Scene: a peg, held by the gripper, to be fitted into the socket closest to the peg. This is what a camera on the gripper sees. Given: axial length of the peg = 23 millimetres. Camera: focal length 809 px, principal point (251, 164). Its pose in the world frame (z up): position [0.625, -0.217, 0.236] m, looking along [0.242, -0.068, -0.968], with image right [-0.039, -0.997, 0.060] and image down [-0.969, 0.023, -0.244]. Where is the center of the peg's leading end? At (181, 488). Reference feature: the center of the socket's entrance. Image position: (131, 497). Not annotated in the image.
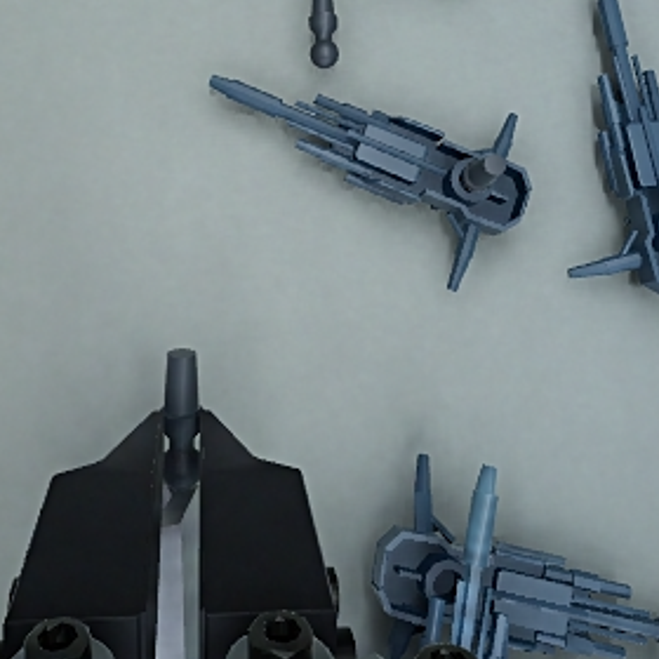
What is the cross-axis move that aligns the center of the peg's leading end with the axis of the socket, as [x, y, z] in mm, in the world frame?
[-0.8, 8.1, 2.0]

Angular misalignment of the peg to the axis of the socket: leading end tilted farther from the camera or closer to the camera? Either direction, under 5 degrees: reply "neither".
neither

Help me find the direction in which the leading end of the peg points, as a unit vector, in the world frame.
[-0.94, 0.03, -0.35]

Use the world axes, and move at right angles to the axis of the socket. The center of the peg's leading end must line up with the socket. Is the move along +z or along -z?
+z

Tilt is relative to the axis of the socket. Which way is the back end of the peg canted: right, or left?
It's canted right.

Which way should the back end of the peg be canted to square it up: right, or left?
It should be canted left.

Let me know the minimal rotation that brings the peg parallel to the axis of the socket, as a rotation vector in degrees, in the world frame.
[-1, -2, 1]
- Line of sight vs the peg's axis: 62 degrees
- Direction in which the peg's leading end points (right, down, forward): [-0.01, 0.99, 0.11]
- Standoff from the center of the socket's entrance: 0.0 mm
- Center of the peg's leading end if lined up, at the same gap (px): (131, 497)
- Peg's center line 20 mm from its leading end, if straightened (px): (178, 372)
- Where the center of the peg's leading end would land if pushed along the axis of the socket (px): (181, 488)
